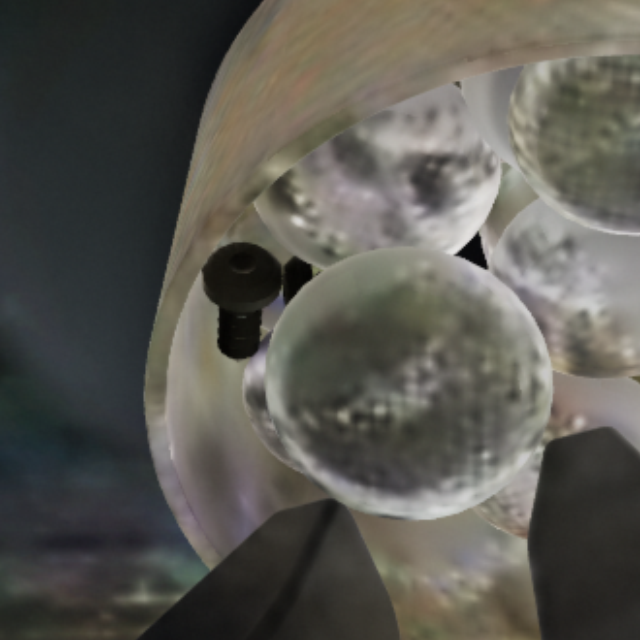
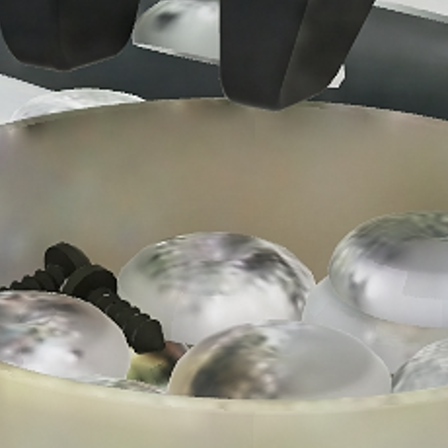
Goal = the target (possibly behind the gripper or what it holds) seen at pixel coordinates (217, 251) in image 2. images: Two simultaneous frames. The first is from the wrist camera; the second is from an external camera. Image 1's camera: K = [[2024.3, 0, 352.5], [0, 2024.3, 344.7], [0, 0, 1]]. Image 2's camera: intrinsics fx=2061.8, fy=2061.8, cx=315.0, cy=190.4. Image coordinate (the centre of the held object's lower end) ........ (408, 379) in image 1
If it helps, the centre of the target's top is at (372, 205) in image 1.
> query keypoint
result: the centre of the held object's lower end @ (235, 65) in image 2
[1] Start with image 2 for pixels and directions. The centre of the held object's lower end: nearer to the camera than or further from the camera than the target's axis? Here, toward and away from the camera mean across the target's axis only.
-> nearer
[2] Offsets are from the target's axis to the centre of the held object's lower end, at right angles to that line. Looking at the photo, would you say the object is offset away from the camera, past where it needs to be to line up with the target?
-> No
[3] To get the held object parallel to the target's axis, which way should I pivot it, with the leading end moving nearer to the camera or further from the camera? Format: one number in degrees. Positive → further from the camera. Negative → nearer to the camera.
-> 18.8
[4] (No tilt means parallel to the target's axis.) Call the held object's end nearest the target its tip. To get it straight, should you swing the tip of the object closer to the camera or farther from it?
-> farther
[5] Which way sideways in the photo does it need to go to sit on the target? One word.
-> left
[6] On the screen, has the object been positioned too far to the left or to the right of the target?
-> It has been positioned too far to the right.
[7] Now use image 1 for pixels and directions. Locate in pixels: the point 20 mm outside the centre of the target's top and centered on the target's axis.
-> (369, 429)
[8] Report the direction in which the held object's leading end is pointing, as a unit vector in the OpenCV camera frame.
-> [0.11, -0.33, 0.94]
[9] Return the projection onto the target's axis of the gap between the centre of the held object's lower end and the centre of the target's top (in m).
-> 0.015 m
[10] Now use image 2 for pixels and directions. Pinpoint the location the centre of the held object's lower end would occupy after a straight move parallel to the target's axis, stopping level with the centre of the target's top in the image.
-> (231, 261)
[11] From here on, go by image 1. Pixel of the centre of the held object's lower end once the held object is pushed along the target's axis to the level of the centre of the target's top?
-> (407, 212)
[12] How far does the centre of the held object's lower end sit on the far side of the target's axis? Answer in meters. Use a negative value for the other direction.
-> 0.001
